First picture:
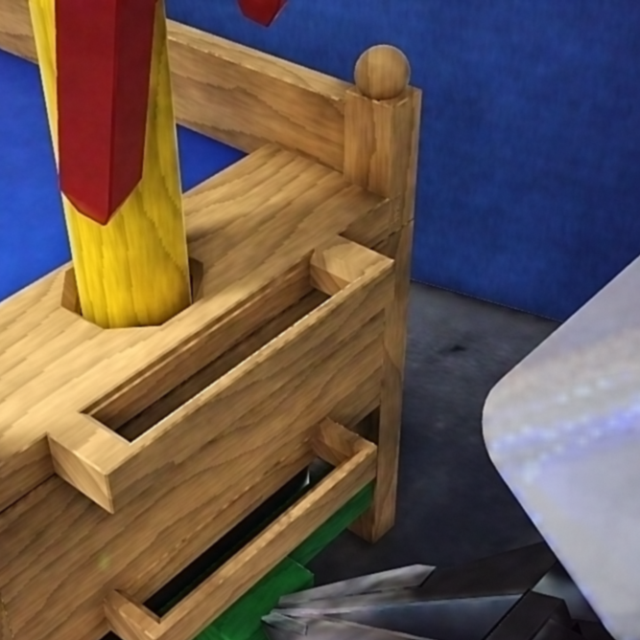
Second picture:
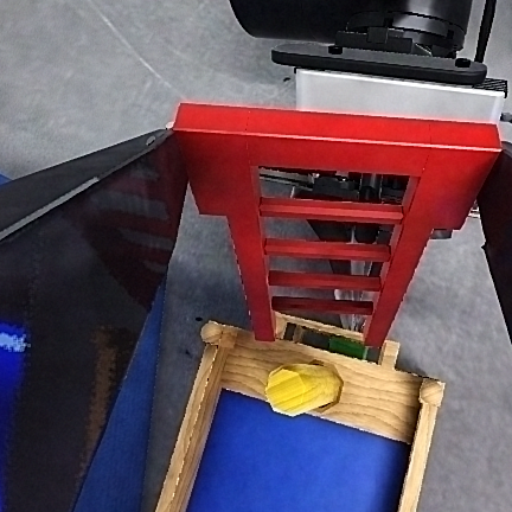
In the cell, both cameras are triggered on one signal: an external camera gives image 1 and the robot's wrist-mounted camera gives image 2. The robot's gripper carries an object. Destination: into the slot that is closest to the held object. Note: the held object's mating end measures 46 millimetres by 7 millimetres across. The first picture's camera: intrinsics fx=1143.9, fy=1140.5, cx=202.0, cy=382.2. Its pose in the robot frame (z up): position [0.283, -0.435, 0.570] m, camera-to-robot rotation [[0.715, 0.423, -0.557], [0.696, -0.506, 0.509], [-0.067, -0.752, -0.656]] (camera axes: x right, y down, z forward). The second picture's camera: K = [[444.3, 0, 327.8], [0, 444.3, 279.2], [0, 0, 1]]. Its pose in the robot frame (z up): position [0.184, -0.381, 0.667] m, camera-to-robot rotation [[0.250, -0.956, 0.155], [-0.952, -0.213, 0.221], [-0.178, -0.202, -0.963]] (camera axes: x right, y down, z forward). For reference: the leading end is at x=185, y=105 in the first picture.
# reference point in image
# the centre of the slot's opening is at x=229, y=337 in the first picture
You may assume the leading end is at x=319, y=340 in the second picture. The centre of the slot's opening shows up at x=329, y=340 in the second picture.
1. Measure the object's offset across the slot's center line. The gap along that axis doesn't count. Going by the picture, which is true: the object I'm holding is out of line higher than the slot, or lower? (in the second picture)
lower

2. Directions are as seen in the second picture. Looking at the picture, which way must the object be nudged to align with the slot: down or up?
Up

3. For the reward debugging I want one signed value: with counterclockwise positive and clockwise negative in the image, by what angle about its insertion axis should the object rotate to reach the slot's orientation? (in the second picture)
-13.9°

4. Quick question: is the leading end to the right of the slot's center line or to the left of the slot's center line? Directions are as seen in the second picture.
right

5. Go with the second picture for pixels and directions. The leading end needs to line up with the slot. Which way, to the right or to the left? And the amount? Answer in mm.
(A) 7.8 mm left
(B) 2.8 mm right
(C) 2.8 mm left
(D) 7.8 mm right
C

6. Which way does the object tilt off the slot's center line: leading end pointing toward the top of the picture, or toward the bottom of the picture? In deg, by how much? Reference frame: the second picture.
down, 17.9°

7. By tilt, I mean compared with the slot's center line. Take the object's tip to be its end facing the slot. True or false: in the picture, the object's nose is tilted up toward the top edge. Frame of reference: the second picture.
False
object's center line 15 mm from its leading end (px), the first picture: x=196, y=14
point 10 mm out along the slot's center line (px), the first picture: x=226, y=282
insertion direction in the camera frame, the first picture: [0.07, 0.75, 0.66]
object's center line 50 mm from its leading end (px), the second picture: x=325, y=272
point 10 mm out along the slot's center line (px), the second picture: x=325, y=339
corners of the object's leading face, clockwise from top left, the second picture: x=261, y=331, x=377, y=337, x=377, y=349, x=259, y=343
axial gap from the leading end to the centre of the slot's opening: 38.5 mm
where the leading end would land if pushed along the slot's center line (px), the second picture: x=335, y=346
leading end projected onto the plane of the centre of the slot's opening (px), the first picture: x=205, y=343
